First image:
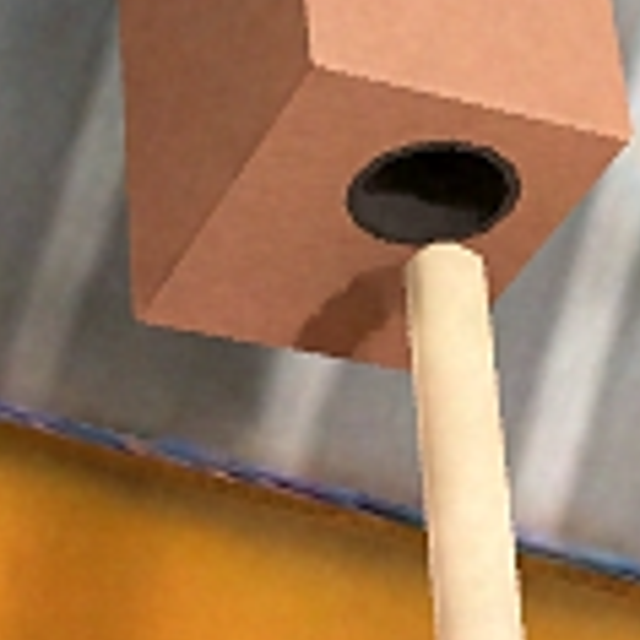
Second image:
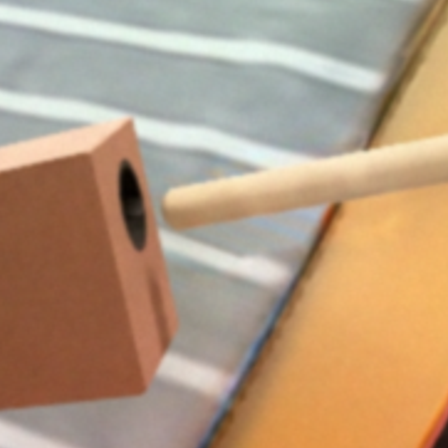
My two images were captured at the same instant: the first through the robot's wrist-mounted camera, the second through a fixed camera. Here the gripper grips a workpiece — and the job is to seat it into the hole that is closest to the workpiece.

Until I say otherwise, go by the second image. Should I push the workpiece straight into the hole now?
Yes. It's lined up and straight, so slide it straight in.
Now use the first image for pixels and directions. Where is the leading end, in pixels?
[442, 255]
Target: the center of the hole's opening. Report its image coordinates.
[433, 195]
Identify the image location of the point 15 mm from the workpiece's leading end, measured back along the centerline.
[464, 473]
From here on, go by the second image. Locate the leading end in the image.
[164, 211]
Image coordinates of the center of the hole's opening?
[132, 205]
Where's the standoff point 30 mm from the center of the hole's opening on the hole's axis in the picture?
[436, 145]
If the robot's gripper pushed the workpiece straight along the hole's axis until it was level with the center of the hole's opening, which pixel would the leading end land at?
[138, 216]
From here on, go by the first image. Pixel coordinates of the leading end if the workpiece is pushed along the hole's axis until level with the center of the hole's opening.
[437, 213]
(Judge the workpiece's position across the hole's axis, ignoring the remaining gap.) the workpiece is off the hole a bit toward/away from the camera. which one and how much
away, 1.9 mm
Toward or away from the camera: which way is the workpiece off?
Away from the camera
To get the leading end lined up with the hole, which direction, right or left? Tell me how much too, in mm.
0.1 mm left
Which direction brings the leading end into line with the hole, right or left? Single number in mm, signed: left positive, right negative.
0.1
